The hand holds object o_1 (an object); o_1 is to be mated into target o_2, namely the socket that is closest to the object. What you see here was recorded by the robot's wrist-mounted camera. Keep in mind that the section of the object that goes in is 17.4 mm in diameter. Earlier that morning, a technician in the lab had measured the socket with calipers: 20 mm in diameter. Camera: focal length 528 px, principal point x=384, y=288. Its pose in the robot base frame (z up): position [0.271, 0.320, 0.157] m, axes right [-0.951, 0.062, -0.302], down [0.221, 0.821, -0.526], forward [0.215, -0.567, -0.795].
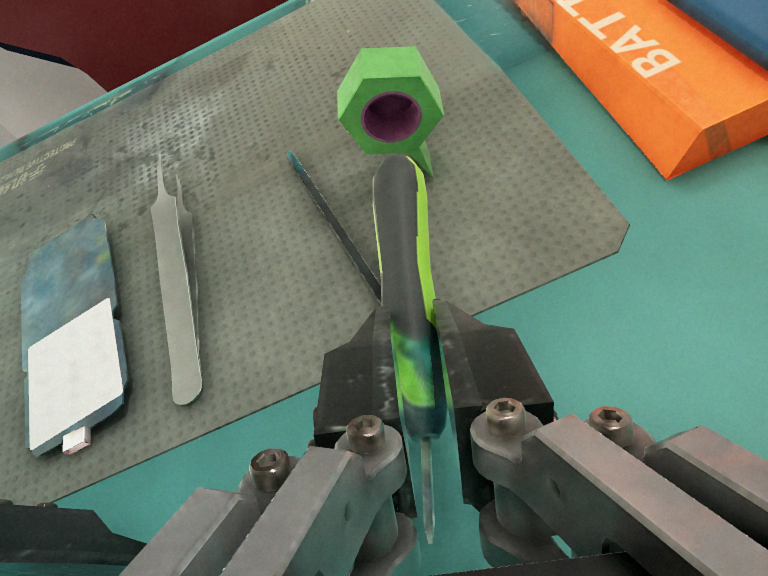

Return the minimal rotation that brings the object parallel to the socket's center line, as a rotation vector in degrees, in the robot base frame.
[1, 0, 1]

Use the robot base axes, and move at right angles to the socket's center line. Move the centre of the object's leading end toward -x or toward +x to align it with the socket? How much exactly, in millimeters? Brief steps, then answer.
Move to the right ≈ -0.1 mm, along [-0.98, 0.00, -0.20]
Move further from the camera ≈ 0.2 mm, along [0.20, 0.00, -0.98]
x: -0.1 × -0.98 + 0.2 × 0.2 = 0.1 mm
Final answer: +x, 0.1 mm

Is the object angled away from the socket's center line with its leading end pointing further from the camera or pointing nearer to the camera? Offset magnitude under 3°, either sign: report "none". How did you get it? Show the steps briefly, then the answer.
If it were straight, the object would be seen about 43° from end-on
It's seen about 44° from end-on
Its back end leans 44 - 43 = 1° further from the camera, so its leading end points nearer to the camera
Final answer: none

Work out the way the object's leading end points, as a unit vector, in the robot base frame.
[-0.02, -1.00, 0.02]

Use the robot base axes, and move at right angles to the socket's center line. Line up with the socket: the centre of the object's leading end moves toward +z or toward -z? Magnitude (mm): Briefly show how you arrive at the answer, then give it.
Move to the right ≈ -0.1 mm, along [-0.98, 0.00, -0.20]
Move further from the camera ≈ 0.2 mm, along [0.20, 0.00, -0.98]
z: -0.1 × -0.2 + 0.2 × -0.98 = -0.2 mm
Final answer: -z, 0.2 mm

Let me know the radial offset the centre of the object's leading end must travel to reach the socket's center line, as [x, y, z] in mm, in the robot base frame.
[0.2, 0.0, -0.2]

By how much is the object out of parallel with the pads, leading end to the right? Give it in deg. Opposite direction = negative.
3

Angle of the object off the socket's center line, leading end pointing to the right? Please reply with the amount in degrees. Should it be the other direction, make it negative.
1

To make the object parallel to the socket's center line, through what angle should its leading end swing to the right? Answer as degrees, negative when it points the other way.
-1
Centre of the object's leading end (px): x=397, y=166
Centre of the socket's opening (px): x=391, y=118
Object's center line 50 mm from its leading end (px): x=408, y=290
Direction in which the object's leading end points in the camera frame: [-0.05, -0.83, 0.55]
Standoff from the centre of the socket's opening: 25.5 mm
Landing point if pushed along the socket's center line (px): x=391, y=117
